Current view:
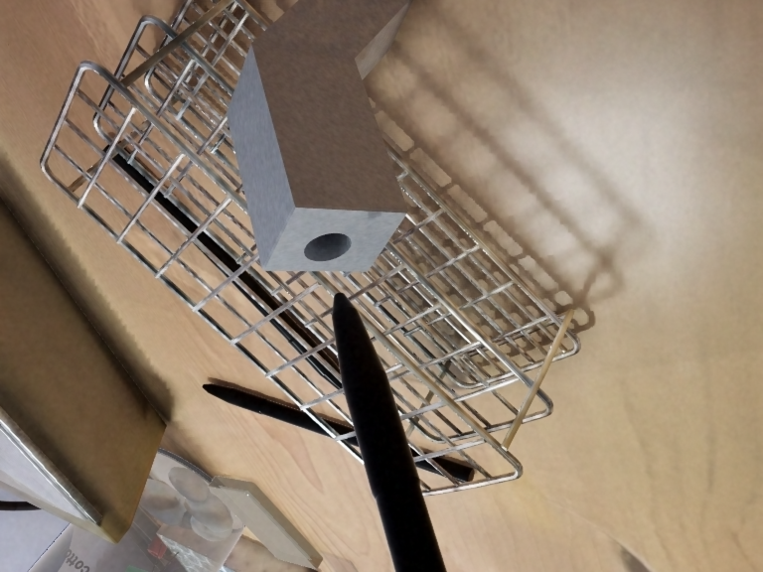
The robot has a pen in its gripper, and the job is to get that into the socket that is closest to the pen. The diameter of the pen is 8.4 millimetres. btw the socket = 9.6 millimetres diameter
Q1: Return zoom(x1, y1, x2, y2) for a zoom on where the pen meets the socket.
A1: zoom(250, 170, 530, 450)
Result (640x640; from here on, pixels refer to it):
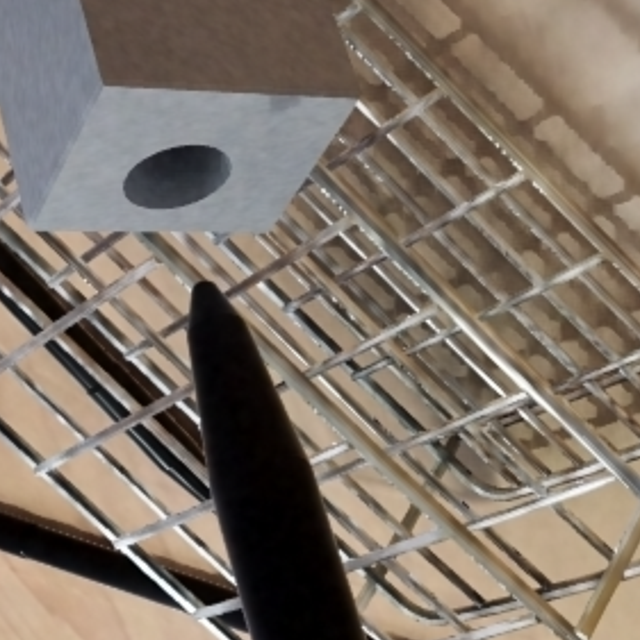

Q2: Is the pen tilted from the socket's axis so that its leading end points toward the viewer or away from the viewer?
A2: away

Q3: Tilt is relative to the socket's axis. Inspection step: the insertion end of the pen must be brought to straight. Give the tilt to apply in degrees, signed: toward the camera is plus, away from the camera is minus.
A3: 5°

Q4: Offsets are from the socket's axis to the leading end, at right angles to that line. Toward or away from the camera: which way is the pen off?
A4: Away from the camera

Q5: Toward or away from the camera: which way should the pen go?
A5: Toward the camera
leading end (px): (202, 285)
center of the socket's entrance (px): (177, 177)
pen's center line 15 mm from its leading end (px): (245, 432)
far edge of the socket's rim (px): (185, 206)
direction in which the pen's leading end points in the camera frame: [-0.26, -0.79, 0.56]
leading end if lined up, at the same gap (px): (204, 270)
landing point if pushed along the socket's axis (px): (176, 192)
